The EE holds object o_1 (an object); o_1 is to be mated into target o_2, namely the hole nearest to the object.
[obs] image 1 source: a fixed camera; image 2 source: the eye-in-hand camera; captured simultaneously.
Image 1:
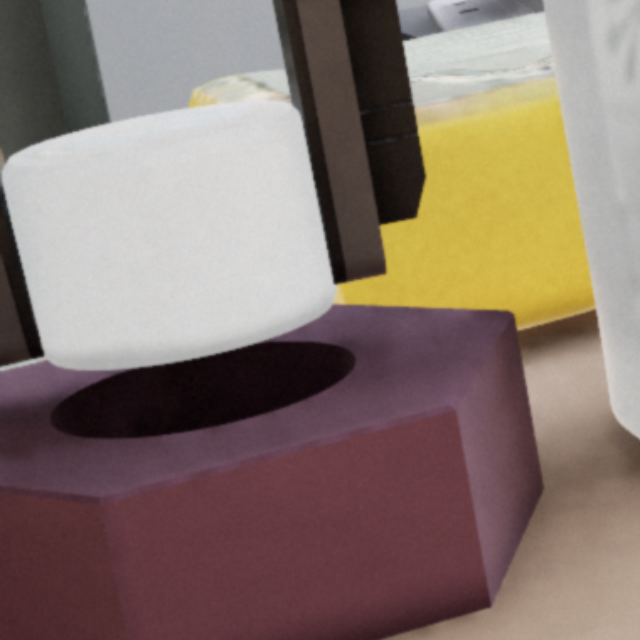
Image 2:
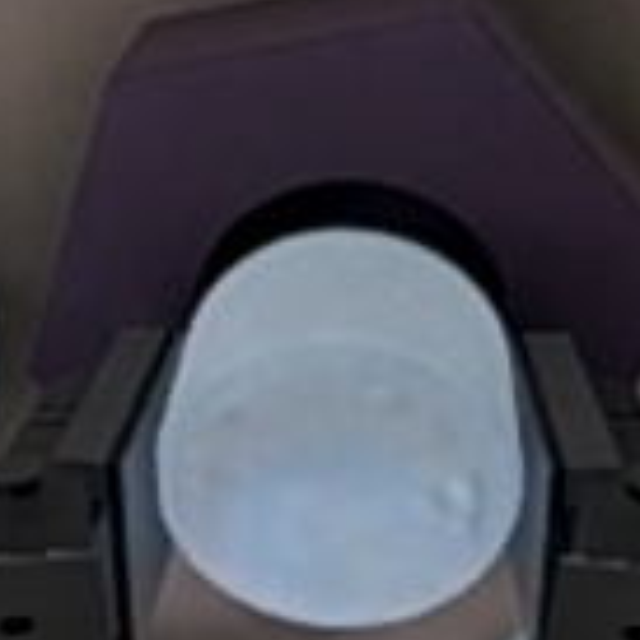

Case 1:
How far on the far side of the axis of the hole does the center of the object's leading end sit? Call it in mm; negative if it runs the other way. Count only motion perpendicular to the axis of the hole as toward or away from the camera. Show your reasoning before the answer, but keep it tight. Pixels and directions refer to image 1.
Image 1: leading end at (191, 327), hole at (203, 387)
Image 2: leading end at (347, 371), hole at (350, 328)
Let g be the gap along the axis, d the offset away from image 1's camera, and s the offset to the right in image 1
s ≈ 0.0 mm
In image 1 it looks 7.6 mm out along the axis: 0.97 g + 0.24 d = 7.6
In image 2 it looks 4.9 mm out along the axis: 0.47 g + 0.88 d + 0.08 s = 4.9
Solving: g = 7.4 mm, d = 1.6 mm
Final answer: 1.6
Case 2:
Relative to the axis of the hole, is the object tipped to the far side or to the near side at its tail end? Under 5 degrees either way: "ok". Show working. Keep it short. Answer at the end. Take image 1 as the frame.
If it were straight, the object would be seen about 77° from end-on
It's seen about 78° from end-on
Its tail end leans 78 - 77 = 1° to the far side, so its leading end points to the near side
Final answer: ok
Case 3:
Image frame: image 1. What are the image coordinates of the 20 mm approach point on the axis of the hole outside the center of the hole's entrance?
(172, 232)
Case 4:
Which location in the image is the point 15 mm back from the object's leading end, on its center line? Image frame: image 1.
(167, 210)
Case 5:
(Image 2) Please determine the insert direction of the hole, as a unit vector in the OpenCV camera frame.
[0.05, -0.41, 0.91]
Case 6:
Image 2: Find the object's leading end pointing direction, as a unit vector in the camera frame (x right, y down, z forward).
[0.05, -0.43, 0.90]
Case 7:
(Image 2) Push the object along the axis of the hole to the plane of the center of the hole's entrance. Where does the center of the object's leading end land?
(350, 340)
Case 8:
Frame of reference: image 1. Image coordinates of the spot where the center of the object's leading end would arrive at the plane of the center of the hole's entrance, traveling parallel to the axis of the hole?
(202, 384)
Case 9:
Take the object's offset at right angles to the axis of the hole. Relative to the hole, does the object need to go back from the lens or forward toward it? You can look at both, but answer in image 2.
Forward toward the lens, 1.6 mm.
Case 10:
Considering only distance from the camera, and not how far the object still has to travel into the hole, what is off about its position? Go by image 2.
It is too far from the camera
